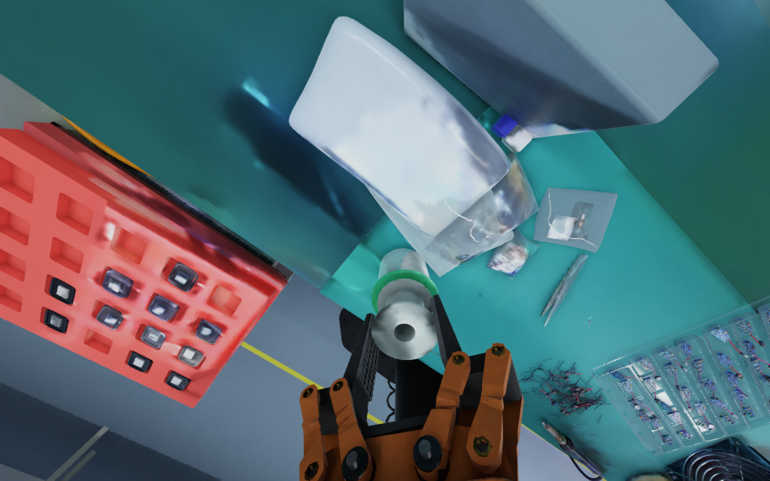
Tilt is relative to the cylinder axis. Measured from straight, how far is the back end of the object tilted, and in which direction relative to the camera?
5.6°, toward the camera
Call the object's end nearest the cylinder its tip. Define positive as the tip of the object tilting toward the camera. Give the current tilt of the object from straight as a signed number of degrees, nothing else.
-5.6
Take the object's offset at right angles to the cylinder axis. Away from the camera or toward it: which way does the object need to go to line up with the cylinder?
away
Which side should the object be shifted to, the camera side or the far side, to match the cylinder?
The far side, 5 mm.
